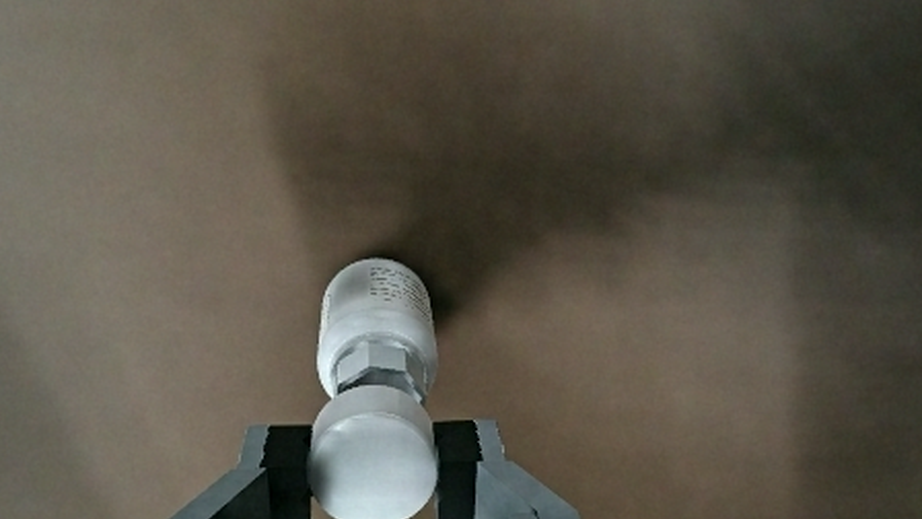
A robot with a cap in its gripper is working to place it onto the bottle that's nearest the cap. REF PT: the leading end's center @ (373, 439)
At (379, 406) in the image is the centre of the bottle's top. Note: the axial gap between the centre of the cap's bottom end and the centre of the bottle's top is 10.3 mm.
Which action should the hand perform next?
Tilt the cap's back end 7° to the far side, pivoting on its leading end. Move the cap 1.8 mm right and 2.0 mm to the near side. Then guide it straight on.
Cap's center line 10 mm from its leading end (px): (373, 463)
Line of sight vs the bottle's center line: 37°
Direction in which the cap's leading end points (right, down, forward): [-0.05, -0.29, 0.96]
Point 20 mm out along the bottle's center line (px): (381, 459)
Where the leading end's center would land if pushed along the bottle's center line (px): (372, 412)
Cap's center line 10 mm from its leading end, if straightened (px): (373, 468)
